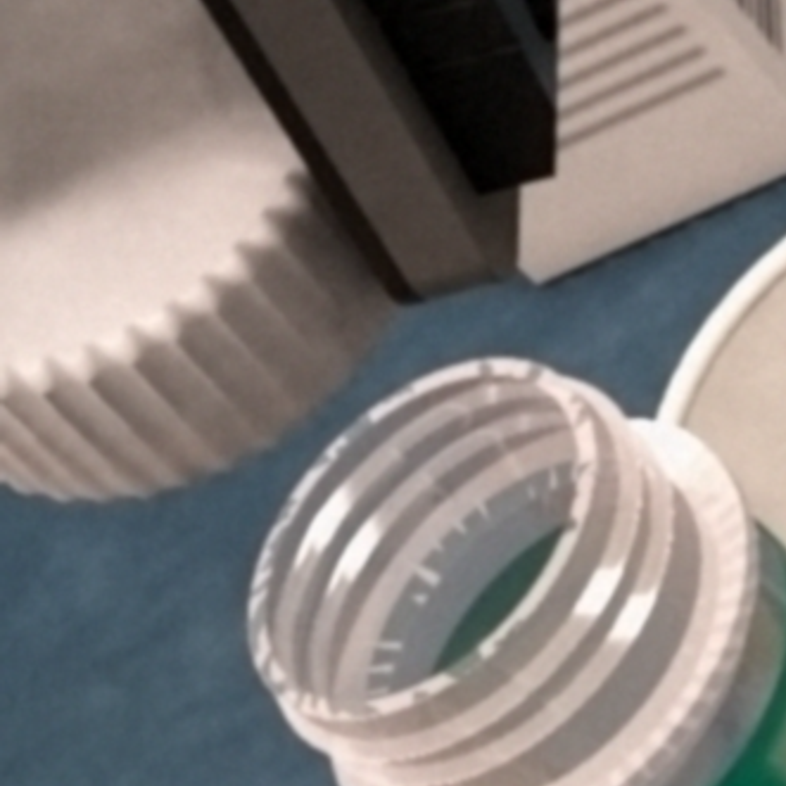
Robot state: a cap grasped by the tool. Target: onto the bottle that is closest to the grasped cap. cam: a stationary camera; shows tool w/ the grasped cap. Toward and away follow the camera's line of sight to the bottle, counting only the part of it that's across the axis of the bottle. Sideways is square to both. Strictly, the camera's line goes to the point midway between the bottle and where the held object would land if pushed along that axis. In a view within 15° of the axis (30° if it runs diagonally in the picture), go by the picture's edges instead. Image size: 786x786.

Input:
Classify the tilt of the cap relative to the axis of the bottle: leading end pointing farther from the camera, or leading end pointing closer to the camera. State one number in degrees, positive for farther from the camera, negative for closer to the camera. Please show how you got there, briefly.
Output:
Leading end at (174, 259)
10 mm back along its center line: (97, 171)
If it were straight, that would be at (69, 168)
The difference has a component of 18.2 px closer to the camera
At about 8.44 px/mm, that's 18.2 / 8.44 = 2.2 mm
Its tail end leans asin(2.2 / 10) = 13° that way, so its leading end points farther from the camera
=> 13
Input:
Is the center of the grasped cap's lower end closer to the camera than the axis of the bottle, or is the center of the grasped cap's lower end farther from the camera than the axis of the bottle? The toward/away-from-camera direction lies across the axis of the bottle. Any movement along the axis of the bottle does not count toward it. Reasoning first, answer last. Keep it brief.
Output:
Leading end at (174, 259), bottle at (418, 533)
Gap along the axis ≈ 31.6 mm
Pushed straight on, it lands at (464, 512)
Its miss has a component of 19.8 px closer to the camera
Scale that way ≈ 8.76 px/mm
Offset = 19.8 / 8.76 = 2.3 mm
=> closer
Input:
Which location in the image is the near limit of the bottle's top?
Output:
(523, 624)
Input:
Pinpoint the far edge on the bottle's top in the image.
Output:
(322, 449)
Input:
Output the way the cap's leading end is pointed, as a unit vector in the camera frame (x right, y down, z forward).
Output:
[0.23, 0.52, 0.83]
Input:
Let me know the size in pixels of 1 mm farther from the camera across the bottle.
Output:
8.7
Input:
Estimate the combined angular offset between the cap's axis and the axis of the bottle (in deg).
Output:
14°
